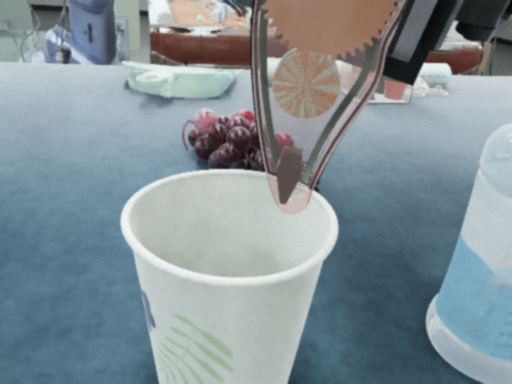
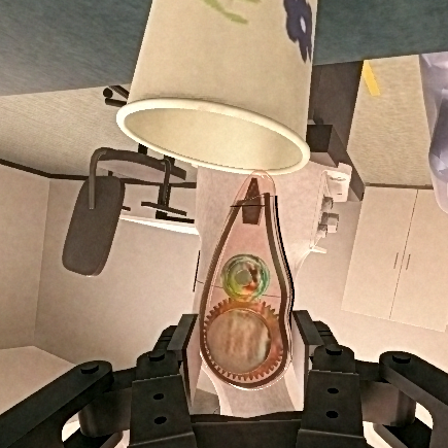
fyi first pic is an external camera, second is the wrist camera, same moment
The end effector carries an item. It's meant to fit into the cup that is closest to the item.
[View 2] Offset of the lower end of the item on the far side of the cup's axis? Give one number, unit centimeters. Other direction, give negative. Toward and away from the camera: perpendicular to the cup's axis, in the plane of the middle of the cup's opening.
-0.1
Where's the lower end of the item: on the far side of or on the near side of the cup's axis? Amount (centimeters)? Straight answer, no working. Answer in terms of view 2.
0.1 cm to the near side
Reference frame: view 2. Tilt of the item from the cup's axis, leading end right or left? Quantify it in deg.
6° left
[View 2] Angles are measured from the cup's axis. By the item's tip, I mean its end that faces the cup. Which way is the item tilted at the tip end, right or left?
Left
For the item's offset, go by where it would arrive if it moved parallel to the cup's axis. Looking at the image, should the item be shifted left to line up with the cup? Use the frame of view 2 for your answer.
Yes
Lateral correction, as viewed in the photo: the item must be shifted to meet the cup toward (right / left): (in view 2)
Left
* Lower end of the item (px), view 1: [288, 207]
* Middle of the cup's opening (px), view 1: [235, 212]
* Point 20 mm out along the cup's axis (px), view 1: [238, 160]
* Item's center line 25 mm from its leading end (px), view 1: [305, 138]
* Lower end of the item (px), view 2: [261, 172]
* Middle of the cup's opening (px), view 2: [218, 148]
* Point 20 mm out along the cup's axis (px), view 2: [210, 199]
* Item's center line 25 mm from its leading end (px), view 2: [257, 235]
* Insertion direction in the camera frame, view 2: [0.17, -0.98, -0.12]
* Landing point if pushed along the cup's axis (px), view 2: [264, 156]
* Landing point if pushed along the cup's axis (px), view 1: [286, 223]
